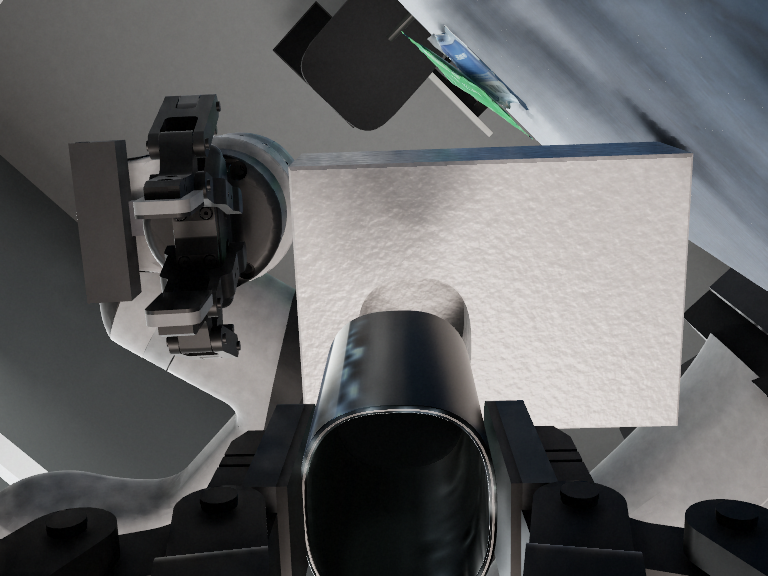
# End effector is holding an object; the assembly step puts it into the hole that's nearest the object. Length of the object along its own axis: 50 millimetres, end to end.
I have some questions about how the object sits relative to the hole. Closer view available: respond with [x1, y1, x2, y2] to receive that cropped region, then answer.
[210, 126, 660, 576]
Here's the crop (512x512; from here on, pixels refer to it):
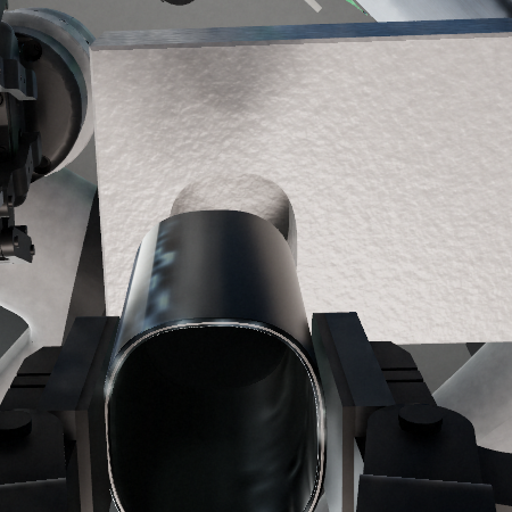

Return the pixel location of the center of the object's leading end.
[214, 301]

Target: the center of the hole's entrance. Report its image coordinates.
[232, 247]

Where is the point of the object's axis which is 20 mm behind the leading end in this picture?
[214, 348]

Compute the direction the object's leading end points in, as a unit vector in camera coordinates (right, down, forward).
[0.02, -0.28, 0.96]

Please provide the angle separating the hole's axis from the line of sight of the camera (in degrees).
19

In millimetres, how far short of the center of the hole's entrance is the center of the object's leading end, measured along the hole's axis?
60.9 mm

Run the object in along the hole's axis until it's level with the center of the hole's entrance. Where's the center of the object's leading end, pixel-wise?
[215, 209]

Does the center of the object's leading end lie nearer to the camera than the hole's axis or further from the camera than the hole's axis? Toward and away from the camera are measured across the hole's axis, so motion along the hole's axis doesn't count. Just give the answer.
Nearer

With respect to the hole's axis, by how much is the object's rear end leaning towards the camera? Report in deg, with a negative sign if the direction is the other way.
-1
